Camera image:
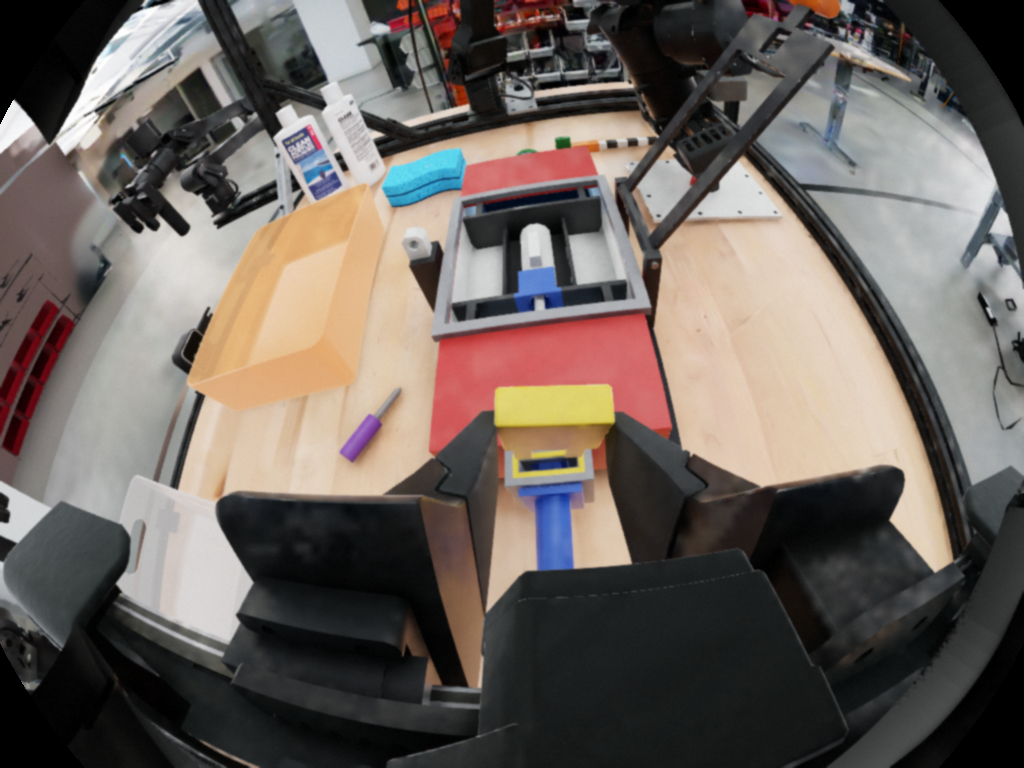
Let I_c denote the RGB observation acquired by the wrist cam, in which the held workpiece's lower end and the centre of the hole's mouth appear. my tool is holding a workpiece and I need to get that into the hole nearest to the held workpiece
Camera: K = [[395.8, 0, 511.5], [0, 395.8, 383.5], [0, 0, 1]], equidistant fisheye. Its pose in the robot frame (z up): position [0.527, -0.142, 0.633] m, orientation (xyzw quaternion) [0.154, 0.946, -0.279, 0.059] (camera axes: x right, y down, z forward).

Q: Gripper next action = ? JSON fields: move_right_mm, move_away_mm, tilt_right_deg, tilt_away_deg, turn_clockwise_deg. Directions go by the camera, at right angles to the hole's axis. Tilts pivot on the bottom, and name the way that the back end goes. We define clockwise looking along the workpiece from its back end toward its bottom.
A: {"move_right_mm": -1.1, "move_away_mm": 7.9, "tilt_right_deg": -5, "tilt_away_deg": 11, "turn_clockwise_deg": -2}
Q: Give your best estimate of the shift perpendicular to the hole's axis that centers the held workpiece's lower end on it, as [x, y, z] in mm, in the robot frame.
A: [1.1, -7.9, 0.0]
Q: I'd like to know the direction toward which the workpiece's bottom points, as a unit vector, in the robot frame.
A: [0.09, -0.19, -0.98]
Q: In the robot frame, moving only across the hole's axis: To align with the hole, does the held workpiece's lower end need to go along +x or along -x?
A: +x
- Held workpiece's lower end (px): (548, 455)
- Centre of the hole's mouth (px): (548, 463)
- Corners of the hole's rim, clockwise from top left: (518, 459), (577, 453), (578, 467), (518, 472)
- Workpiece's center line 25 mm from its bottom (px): (550, 440)
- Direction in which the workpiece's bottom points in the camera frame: [0.06, 0.38, 0.92]
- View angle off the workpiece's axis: 12°
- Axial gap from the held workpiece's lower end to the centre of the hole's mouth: 29.7 mm
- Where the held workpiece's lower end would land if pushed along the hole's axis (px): (555, 477)
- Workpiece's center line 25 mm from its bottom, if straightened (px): (539, 429)
